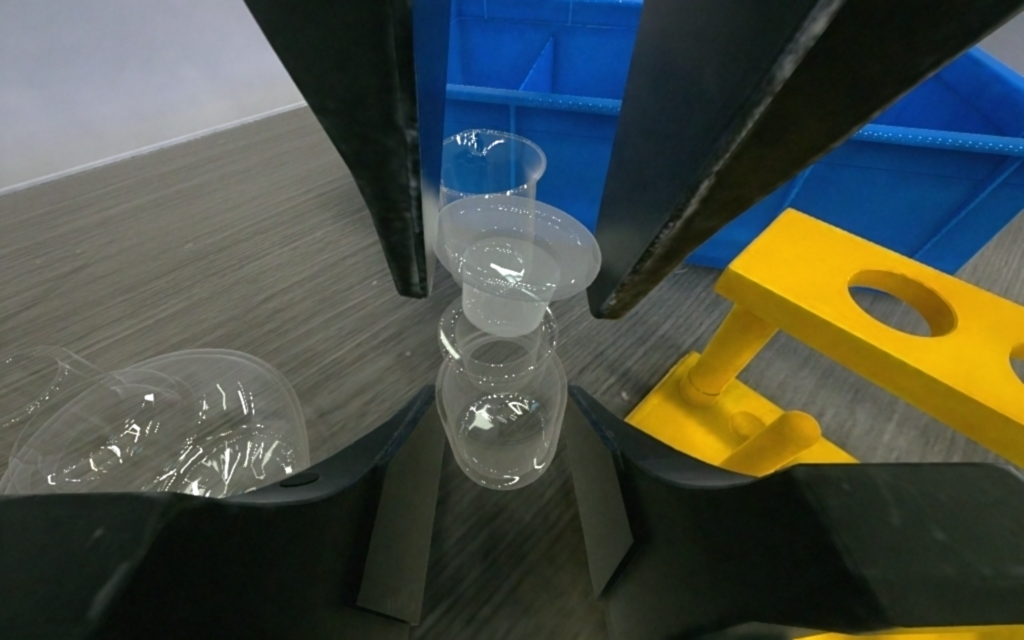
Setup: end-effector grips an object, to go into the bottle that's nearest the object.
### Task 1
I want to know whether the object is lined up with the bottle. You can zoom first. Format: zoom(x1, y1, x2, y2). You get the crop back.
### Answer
zoom(390, 160, 590, 360)
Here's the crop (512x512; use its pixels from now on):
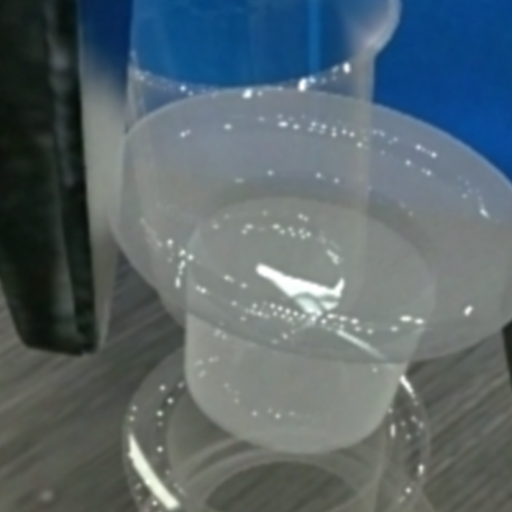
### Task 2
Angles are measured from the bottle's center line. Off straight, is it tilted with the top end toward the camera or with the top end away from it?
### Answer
Top away
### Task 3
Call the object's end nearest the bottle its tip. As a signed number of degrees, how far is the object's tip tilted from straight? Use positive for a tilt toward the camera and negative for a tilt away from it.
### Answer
+7°
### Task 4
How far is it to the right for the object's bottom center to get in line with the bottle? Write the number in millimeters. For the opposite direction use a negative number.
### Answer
-1.7
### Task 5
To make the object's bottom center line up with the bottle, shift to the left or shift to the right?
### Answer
left
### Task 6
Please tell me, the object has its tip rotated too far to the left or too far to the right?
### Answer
Too far to the left.
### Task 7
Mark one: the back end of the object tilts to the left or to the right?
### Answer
right
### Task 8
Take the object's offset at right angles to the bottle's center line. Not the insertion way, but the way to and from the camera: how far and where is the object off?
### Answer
1.4 mm too far from the camera
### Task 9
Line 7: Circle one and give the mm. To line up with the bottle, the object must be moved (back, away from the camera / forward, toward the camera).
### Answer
Forward, toward the camera, 1.4 mm
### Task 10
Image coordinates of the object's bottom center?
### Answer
(289,377)
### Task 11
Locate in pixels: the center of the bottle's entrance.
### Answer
(275,427)
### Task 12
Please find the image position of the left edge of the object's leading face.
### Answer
(184,367)
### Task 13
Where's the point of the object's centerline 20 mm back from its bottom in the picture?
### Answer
(326,212)
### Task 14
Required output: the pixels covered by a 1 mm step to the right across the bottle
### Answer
9.4
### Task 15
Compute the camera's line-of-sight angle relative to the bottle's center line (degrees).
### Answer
38 degrees
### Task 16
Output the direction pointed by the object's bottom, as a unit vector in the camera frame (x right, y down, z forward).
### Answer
[-0.18, 0.72, 0.67]
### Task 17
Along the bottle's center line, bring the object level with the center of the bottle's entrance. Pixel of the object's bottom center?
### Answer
(290,416)
